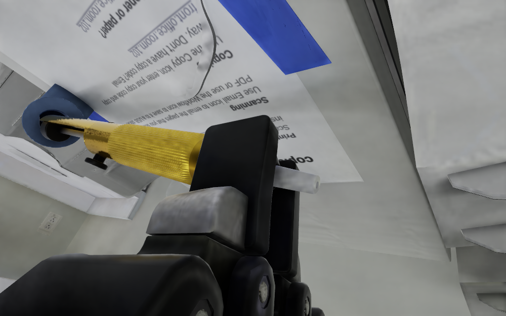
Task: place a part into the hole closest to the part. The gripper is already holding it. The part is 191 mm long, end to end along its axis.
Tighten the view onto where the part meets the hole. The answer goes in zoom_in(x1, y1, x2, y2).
zoom_in(0, 70, 100, 170)
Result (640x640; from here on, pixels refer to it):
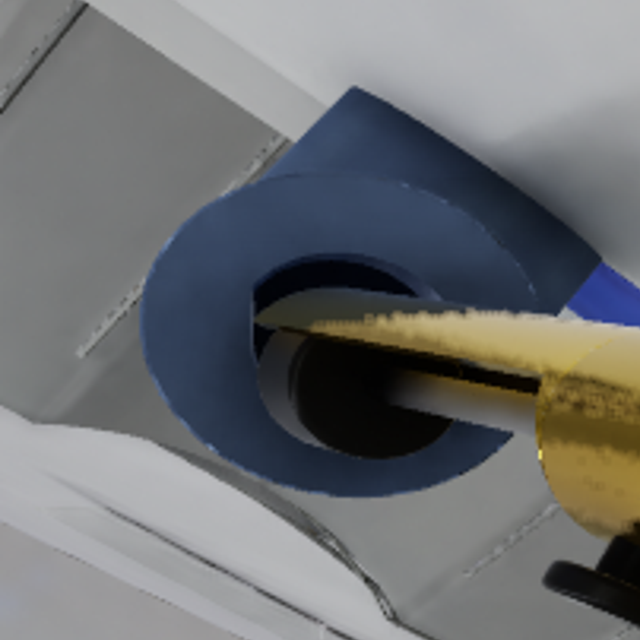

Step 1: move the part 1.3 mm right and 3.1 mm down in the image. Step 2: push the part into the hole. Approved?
No. That move goes the wrong way. Tilt the part's tail end 16° left and 4° up in the image, pivoting on its leading end. Shift the part 1.3 mm right and 3.1 mm up in the image. Then guide it straight in.
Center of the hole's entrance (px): (355, 337)
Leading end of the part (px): (346, 366)
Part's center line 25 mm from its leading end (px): (443, 387)
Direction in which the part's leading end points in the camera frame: [-0.82, -0.15, 0.56]

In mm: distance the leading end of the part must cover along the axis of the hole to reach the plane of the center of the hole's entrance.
Unclear when looking along the axis: about 0 to 18 mm. A look from the side would settle it.
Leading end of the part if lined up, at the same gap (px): (357, 337)
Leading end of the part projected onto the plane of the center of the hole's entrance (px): (344, 365)
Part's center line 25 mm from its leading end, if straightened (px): (354, 372)
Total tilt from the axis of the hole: 16°
